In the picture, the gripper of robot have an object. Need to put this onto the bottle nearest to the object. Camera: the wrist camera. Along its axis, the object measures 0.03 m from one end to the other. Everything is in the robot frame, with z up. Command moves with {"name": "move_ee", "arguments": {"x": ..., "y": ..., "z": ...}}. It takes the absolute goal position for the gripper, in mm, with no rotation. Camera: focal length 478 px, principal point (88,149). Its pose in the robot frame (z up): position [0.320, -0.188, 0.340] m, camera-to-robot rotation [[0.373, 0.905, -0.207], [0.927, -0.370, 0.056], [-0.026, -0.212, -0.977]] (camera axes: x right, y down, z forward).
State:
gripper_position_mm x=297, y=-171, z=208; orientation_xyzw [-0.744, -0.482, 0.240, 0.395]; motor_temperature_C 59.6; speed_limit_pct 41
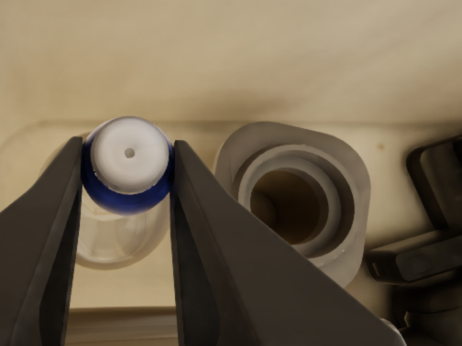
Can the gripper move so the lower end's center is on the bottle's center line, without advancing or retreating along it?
{"name": "move_ee", "arguments": {"x": 296, "y": -177, "z": 208}}
